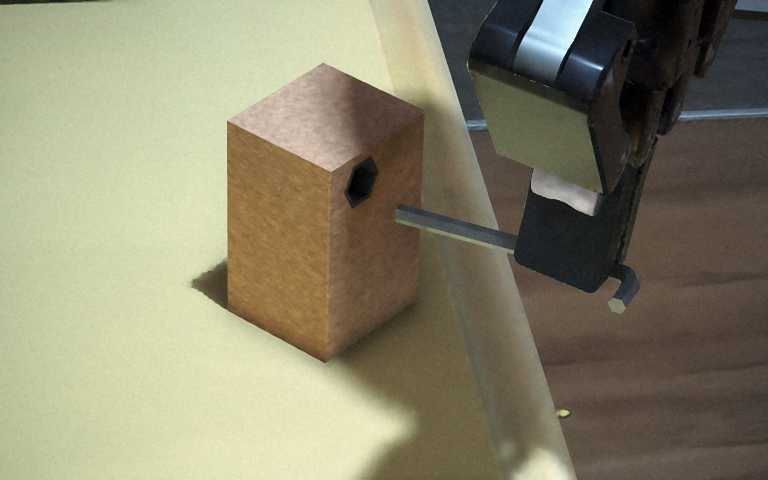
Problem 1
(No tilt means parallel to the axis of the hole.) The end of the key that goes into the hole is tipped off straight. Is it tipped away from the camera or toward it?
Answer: toward
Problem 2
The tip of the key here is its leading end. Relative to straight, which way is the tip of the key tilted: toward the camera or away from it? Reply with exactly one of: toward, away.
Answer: toward
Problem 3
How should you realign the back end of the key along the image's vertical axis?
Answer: Tilt it down
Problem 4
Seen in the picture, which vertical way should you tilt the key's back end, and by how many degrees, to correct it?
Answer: Down, 10°
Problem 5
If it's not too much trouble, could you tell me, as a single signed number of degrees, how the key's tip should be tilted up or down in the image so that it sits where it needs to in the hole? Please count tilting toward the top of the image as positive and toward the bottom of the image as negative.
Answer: +10°
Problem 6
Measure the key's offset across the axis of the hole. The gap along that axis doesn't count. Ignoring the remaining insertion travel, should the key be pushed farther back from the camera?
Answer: No.
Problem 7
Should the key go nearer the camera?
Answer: Yes
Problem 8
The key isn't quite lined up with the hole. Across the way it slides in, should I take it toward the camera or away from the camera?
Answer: toward
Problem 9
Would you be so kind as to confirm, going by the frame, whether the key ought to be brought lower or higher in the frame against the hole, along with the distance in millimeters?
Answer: Higher, 2.6 mm
